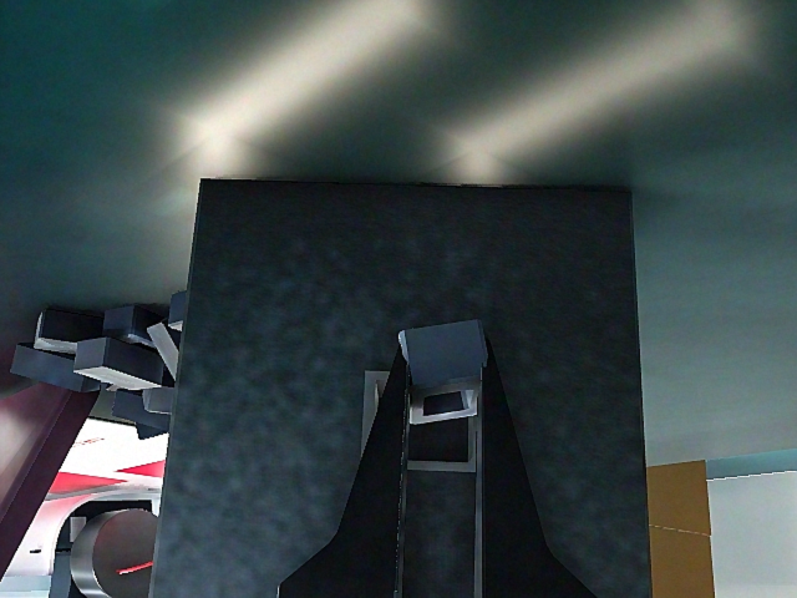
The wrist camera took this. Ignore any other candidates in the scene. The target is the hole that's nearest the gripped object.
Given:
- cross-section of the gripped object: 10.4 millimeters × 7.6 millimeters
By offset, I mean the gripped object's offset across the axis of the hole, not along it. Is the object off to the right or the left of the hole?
It's off to the right.
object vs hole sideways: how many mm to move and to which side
2.2 mm, left
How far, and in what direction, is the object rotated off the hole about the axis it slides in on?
11.1 degrees counterclockwise
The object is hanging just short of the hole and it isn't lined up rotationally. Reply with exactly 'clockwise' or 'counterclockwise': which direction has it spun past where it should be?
counterclockwise
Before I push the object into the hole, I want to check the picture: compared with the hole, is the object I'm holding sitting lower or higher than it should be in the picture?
higher
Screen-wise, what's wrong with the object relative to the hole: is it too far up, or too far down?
It's too far up on the screen.
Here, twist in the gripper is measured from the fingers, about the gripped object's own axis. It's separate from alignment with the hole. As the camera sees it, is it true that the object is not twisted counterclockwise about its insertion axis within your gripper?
No
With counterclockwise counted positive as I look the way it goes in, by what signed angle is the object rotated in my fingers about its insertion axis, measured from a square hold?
11.5°
